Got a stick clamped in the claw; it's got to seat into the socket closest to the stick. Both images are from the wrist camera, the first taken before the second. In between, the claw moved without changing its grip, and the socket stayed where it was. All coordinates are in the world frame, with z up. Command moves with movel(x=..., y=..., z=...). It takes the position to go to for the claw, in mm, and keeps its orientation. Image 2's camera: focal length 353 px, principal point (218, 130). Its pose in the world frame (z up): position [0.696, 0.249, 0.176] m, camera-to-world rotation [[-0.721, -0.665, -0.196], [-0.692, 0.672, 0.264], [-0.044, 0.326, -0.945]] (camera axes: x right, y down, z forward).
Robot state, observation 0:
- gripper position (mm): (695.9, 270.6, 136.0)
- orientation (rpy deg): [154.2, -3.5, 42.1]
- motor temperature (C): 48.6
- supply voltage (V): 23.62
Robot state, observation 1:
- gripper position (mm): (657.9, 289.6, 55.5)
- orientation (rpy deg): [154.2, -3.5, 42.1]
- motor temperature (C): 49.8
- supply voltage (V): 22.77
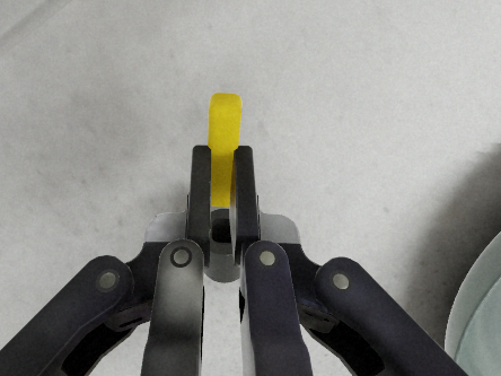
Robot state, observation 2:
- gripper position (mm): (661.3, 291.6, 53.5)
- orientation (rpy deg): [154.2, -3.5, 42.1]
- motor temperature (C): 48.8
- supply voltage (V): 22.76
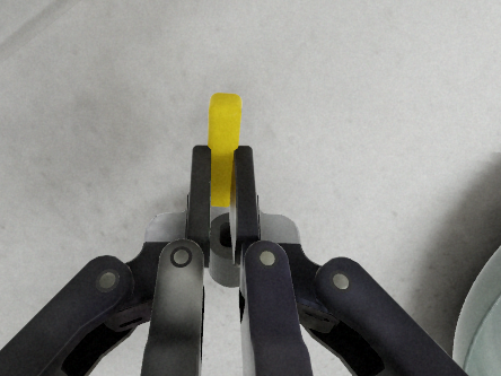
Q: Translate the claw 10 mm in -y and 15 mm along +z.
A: movel(x=661.3, y=281.6, z=68.5)
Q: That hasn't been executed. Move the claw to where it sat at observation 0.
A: movel(x=695.9, y=270.6, z=136.0)
